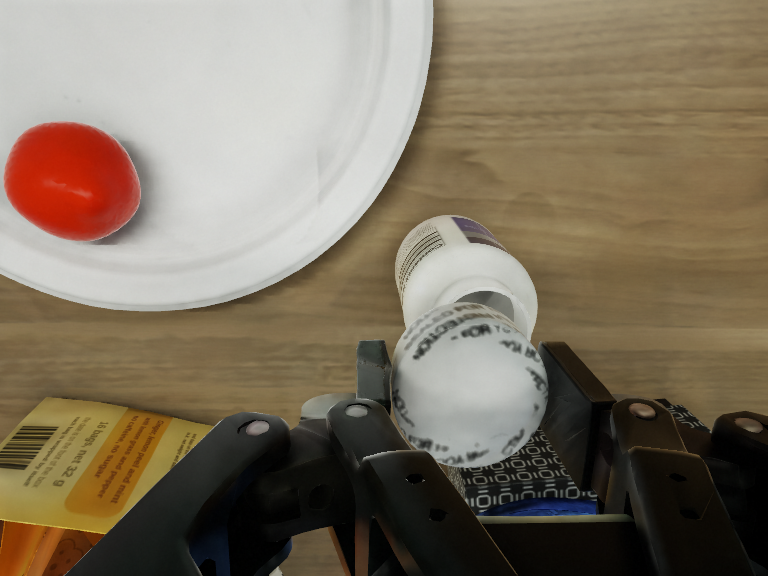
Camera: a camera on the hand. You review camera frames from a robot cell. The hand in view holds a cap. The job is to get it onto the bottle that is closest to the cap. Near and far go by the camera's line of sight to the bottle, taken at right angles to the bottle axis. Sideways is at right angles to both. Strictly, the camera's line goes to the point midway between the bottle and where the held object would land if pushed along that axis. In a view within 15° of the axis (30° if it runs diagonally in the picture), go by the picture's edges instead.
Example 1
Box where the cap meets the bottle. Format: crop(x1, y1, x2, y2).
crop(340, 200, 600, 460)
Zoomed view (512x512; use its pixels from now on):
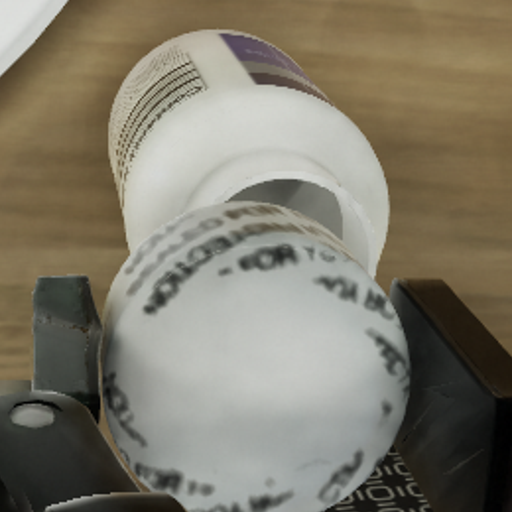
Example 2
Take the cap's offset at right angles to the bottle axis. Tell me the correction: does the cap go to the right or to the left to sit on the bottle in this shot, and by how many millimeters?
To the right, 10 millimeters
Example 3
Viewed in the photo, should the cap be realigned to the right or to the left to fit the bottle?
Right
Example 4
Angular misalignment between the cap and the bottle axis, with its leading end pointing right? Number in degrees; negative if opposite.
-1
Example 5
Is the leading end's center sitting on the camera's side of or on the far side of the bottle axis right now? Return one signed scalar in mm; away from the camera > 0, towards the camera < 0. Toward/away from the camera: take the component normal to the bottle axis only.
-6
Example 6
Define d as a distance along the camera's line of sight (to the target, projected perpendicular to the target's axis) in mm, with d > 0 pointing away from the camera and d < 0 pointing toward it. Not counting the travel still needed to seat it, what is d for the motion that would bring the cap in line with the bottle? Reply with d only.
6
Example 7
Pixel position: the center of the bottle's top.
(281, 263)
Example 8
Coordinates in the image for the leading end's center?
(238, 333)
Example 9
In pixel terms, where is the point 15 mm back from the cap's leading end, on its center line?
(259, 380)
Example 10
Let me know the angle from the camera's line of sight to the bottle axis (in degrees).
24 degrees
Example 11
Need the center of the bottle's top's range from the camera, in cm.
20.2 cm
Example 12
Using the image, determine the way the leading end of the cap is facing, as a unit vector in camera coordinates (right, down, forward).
[-0.06, -0.27, 0.96]
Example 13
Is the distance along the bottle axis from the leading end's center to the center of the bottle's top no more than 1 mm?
no
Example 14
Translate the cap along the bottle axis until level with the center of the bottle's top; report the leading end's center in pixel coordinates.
(208, 256)
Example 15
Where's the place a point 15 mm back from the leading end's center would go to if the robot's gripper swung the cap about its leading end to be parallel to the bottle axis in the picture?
(257, 383)
